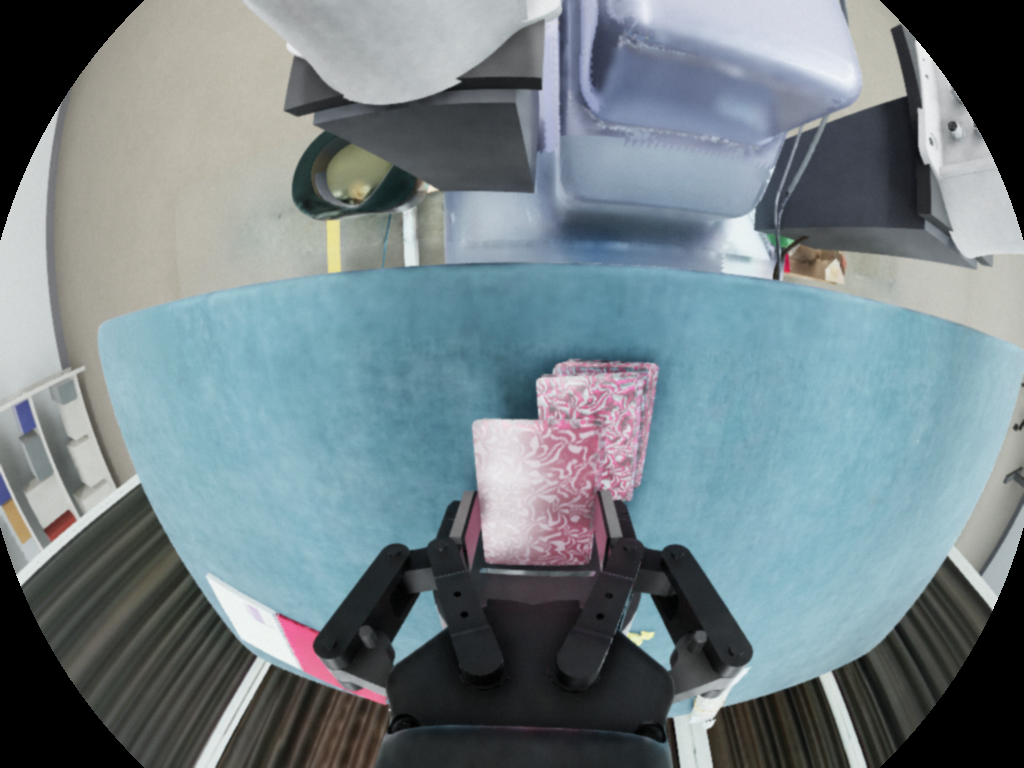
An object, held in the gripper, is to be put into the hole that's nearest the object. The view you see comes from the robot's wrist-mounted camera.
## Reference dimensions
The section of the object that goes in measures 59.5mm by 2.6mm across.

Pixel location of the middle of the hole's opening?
x=537, y=573

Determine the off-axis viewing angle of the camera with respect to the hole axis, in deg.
40.8

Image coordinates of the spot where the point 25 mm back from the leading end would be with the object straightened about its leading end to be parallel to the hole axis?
x=539, y=533

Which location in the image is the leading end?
x=538, y=565

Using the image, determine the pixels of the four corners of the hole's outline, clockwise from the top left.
x=484, y=568, x=591, y=571, x=591, y=575, x=483, y=572

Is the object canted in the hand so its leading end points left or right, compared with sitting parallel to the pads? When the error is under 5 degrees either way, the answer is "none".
none

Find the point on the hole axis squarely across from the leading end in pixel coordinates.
x=537, y=569

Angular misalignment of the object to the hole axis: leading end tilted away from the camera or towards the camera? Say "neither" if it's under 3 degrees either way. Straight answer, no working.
neither

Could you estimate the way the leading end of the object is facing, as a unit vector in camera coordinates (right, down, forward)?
[0.02, 0.95, 0.31]

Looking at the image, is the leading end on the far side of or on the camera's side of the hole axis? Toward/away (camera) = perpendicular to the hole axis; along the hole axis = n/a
far side

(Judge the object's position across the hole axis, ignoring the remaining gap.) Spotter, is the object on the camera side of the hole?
No

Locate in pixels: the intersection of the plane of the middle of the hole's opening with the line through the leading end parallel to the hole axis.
x=537, y=568
